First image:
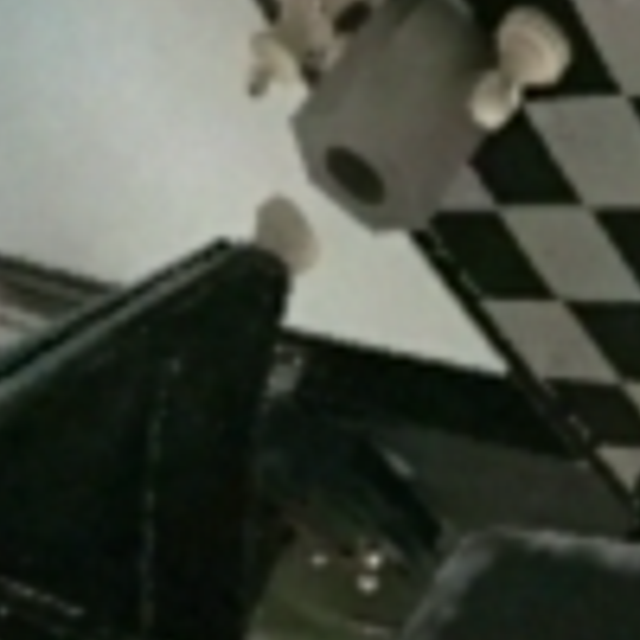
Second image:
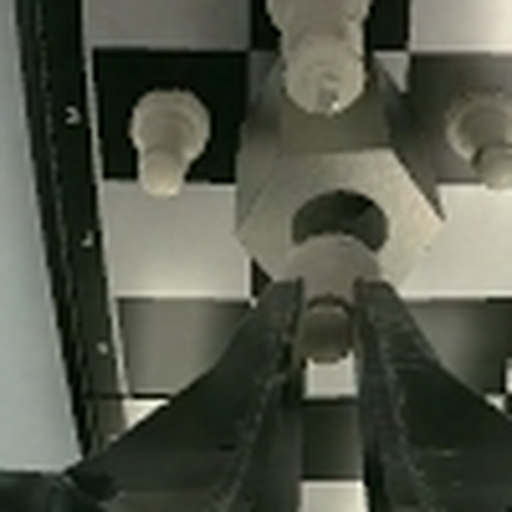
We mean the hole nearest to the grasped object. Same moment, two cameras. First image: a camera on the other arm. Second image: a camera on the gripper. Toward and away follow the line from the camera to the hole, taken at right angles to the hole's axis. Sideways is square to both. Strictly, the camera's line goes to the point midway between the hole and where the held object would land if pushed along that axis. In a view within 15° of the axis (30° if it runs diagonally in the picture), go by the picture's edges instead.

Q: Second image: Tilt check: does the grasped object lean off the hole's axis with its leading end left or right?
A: right

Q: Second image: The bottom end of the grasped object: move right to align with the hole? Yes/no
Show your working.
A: Leading end at (333, 280), hole at (339, 230)
Gap along the axis ≈ 18.1 mm
Pushed straight in, it lands at (327, 214)
Its miss has a component of 10.4 px left
Scale that way ≈ 5.81 px/mm
Offset = 10.4 / 5.81 = 1.8 mm
Answer: yes

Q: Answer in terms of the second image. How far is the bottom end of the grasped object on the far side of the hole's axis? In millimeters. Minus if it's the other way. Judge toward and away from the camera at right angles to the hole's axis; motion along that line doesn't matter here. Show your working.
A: The second image: leading end at (333, 280), hole at (339, 230)
The first image: leading end at (295, 229), hole at (354, 176)
Let g be the gap along the axis, d the offset away from the second image's camera, and s the offset to the right in the second image
s ≈ -1.8 mm
In the second image it looks 7.7 mm out along the axis: 0.58 g + 0.81 d + 0.01 s = 7.7
In the first image it looks 16.2 mm out along the axis: 0.89 g + 0.18 d - 0.43 s = 16.2
Solving: g = 18.0 mm, d = -3.4 mm
Answer: -3.4

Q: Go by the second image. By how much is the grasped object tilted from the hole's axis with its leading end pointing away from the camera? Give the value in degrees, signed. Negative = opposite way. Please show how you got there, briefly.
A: If it were straight, the grasped object would be seen about 38° from end-on
It's seen about 22° from end-on
Its tail end leans 38 - 22 = 16° towards the camera, so its leading end points away from the camera
Answer: 16
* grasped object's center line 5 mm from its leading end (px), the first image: (277, 242)
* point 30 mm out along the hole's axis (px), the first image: (280, 287)
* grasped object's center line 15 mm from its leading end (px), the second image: (327, 319)
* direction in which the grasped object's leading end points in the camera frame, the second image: [0.00, -0.17, 0.98]
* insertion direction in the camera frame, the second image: [-0.09, -0.44, 0.89]
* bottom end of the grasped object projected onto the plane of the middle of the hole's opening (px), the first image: (340, 163)
